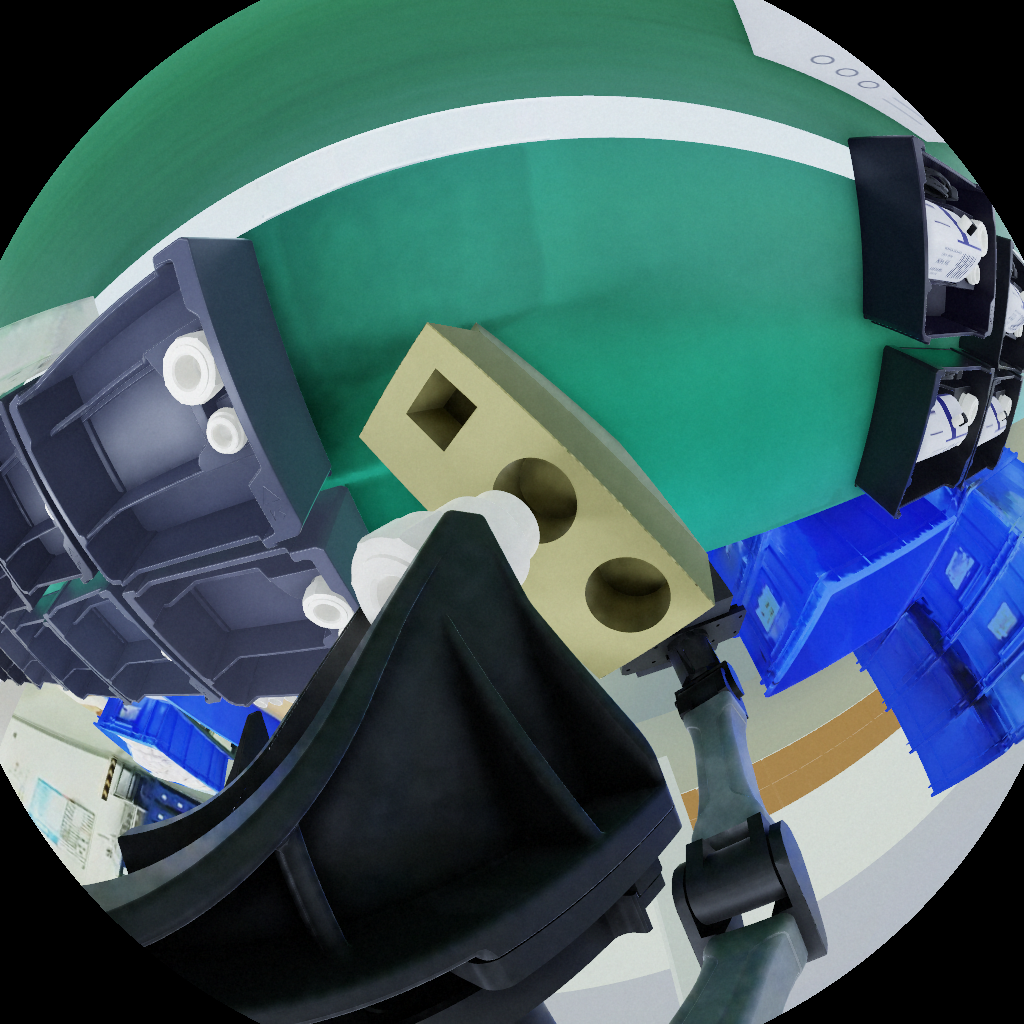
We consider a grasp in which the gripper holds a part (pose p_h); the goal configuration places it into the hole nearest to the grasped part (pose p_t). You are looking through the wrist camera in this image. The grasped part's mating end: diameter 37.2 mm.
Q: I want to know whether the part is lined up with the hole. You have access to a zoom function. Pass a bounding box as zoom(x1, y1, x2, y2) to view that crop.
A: zoom(450, 410, 650, 610)
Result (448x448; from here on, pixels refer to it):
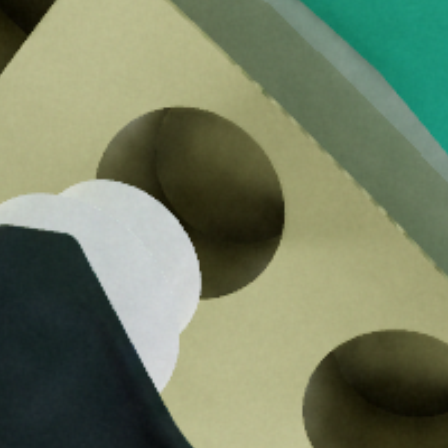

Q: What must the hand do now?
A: Swing the part's back end 5° right and 5° up in the image, pivoting on its leading end. Shift the part 2 mm right and 2 mm up in the image. Then slide it straight in.
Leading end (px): (118, 264)
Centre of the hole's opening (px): (186, 206)
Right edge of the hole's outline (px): (284, 218)
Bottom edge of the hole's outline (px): (184, 298)
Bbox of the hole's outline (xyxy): [94, 106, 284, 299]
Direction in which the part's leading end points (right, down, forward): [0.45, -0.37, 0.81]
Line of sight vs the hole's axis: 26°
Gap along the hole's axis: 28 mm
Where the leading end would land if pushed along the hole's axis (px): (177, 213)
